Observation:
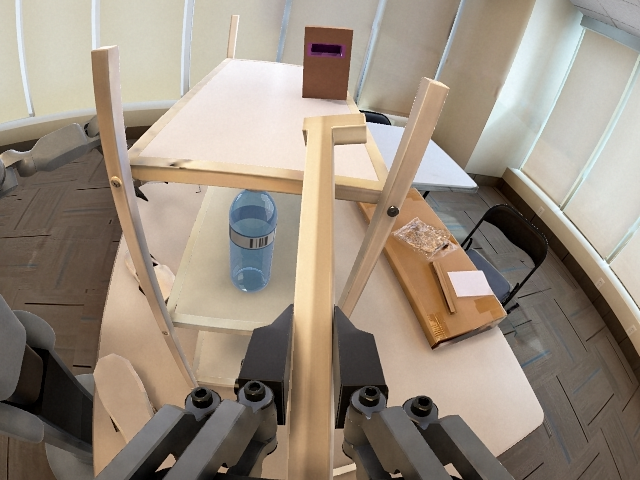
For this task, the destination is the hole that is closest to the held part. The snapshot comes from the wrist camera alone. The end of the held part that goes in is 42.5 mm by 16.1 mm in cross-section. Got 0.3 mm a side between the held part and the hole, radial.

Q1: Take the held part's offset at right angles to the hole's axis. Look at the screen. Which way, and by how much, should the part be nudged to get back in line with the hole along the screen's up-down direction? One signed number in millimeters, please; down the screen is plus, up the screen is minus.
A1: -19.7 mm

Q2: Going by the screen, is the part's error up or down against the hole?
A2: The error is down on the screen.

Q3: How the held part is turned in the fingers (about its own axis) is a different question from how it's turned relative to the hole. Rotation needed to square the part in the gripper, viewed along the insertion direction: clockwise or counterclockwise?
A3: Clockwise

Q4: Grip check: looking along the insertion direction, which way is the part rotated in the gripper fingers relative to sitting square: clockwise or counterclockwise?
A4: Counterclockwise

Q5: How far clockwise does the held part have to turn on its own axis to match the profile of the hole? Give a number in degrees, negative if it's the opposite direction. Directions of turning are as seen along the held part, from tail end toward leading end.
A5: 10

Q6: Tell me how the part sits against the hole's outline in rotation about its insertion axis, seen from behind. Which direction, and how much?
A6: Counterclockwise, 10 degrees

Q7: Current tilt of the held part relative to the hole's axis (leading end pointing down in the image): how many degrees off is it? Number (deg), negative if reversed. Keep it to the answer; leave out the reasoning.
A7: -13

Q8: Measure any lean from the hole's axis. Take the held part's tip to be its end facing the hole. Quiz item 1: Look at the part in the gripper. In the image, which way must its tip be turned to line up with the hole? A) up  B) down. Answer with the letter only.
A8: B

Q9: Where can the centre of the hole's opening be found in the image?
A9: [326, 50]

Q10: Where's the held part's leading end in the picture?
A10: [334, 123]

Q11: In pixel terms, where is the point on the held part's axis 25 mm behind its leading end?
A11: [335, 145]

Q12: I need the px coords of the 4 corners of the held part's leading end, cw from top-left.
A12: [303, 116], [364, 112], [365, 130], [306, 134]

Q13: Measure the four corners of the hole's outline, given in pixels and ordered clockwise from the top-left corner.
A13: [311, 43], [342, 45], [341, 56], [310, 54]

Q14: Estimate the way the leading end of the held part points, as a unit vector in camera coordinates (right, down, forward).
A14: [0.02, -0.83, 0.55]

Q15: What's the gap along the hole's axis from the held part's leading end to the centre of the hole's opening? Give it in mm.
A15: Unclear when looking along the axis: probably 226 to 271 mm. A side view would settle it.

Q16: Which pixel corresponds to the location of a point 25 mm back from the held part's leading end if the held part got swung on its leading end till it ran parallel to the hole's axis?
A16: [336, 137]

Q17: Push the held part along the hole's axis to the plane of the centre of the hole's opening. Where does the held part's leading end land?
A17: [327, 63]
